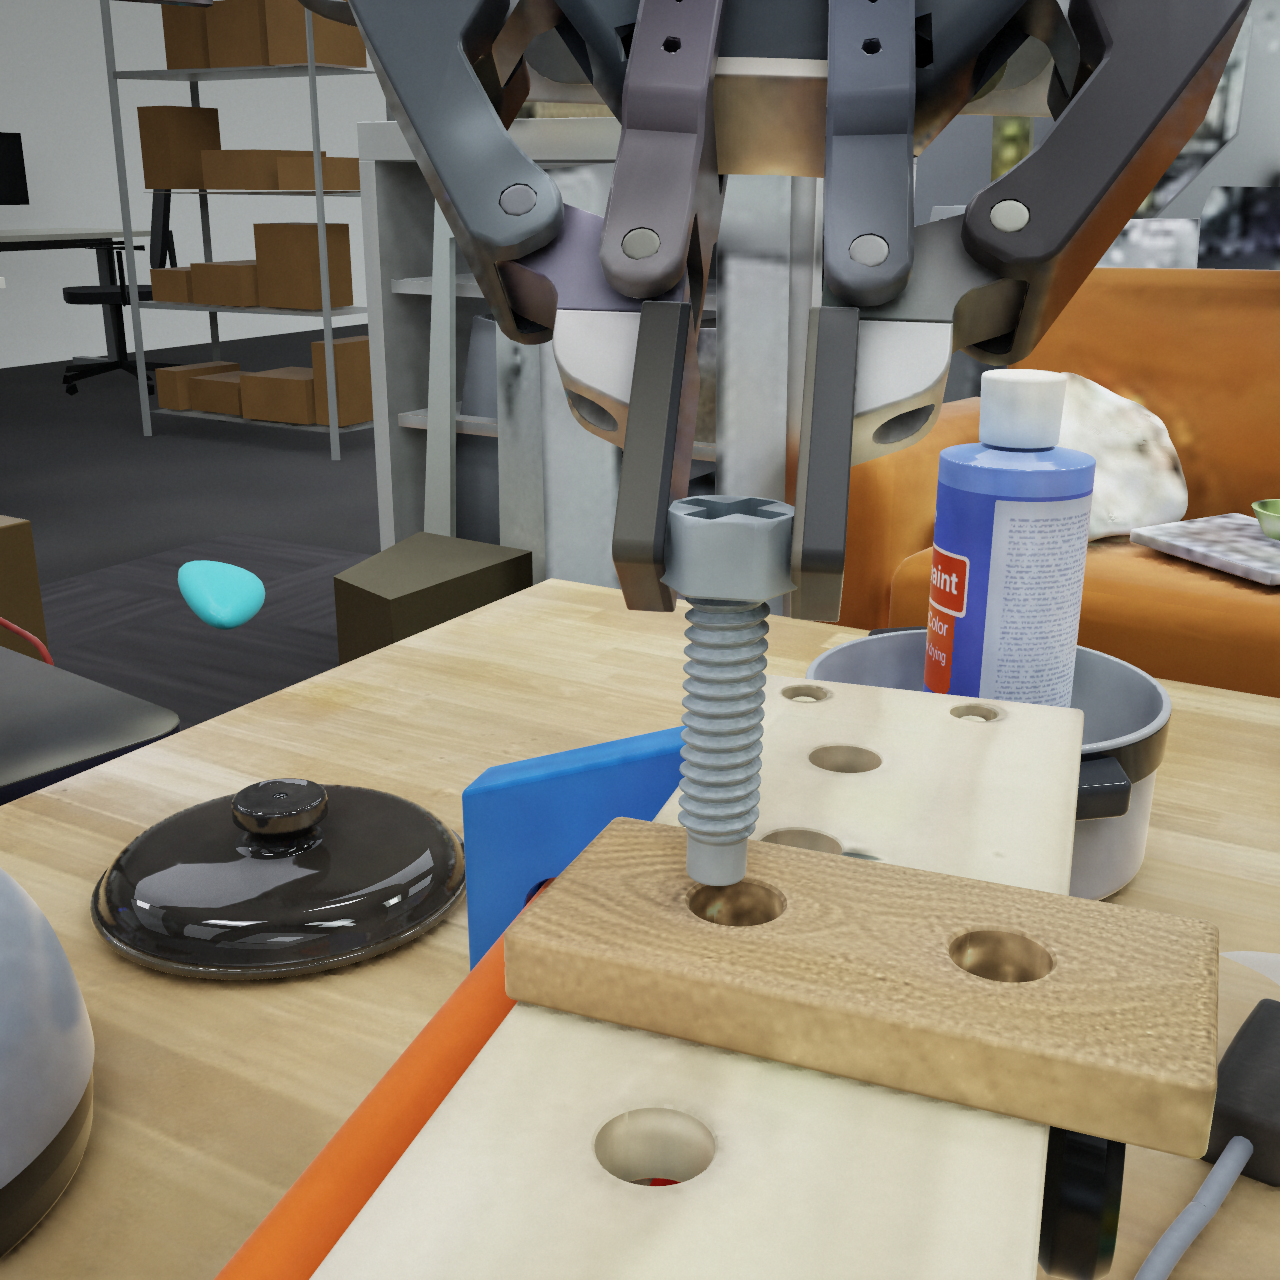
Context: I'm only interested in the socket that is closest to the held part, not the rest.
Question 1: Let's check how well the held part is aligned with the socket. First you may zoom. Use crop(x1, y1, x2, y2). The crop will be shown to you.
crop(540, 510, 990, 960)
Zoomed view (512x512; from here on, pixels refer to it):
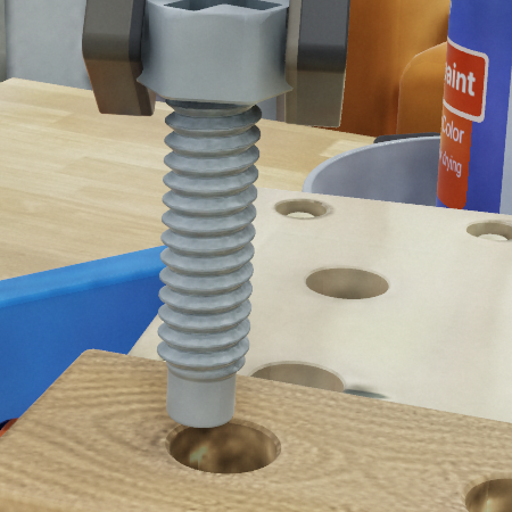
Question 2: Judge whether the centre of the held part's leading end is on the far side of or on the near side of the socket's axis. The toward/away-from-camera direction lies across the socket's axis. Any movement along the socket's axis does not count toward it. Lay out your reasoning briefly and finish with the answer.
Bottom at x=200, y=414, socket at x=223, y=444
Gap along the axis ≈ 3.1 mm
Pushed straight in, it lands at x=199, y=436
Its miss has a component of 7.0 px to the far side
Scale that way ≈ 3.93 px/mm
Offset = 7.0 / 3.93 = 1.8 mm
Answer: Far side
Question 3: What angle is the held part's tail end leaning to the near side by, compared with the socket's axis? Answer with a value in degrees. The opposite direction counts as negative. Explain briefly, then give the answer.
If it were straight, the held part would be seen about 62° from end-on
It's seen about 64° from end-on
Its tail end leans 64 - 62 = 2° to the far side, so its bottom points to the near side
Answer: -2
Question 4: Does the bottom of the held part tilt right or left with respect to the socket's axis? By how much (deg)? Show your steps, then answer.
Bottom at x=200, y=414
50 mm back along its center line: x=217, y=16
If it were straight, that would be at x=209, y=18
The difference has a component of 8.4 px right
At about 8.8 px/mm, that's 8.4 / 8.8 = 1.0 mm
Its tail end leans asin(1.0 / 50) = 1° that way, so its bottom points left
Answer: 1° left
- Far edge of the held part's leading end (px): x=200, y=399
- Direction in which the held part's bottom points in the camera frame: [-0.02, 0.96, 0.29]
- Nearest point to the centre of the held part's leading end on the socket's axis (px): x=223, y=422
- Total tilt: 2°
